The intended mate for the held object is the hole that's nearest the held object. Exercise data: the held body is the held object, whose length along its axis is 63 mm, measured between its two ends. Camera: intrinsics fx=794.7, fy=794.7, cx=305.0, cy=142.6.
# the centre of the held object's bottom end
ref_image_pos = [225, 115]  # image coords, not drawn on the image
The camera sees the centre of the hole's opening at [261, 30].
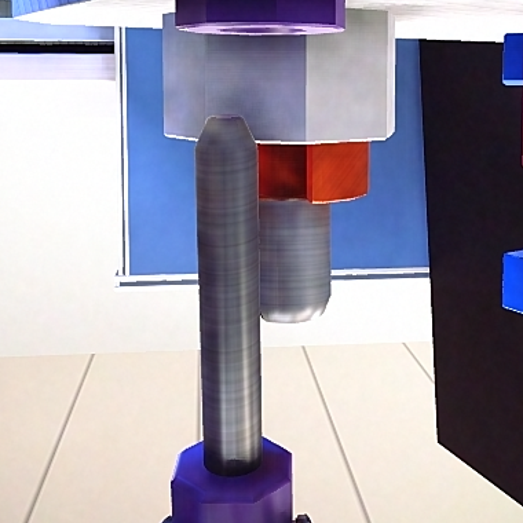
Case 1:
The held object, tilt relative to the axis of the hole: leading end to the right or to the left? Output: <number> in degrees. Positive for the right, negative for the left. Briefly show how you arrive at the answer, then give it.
Leading end at [225, 115]
30 mm back along its center line: [231, 370]
If it were straight, that would be at [227, 380]
The difference has a component of 3.6 px to the right
At about 8.75 px/mm, that's 3.6 / 8.75 = 0.4 mm
Its back end leans asin(0.4 / 30) = 1° that way, so its leading end points to the left
Final answer: -1
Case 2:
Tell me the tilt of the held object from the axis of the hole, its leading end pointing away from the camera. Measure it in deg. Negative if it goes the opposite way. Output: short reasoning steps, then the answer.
If it were straight, the held object would be seen about 93° from end-on
It's seen about 98° from end-on
Its back end leans 98 - 93 = 5° further from the camera, so its leading end points nearer to the camera
Final answer: -5
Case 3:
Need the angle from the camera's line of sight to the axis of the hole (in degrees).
87 deg
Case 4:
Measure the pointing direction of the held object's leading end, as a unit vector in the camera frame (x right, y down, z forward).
[0.00, -0.99, -0.17]
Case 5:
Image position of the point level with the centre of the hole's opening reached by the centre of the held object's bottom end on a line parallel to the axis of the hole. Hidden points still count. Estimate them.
[224, 28]
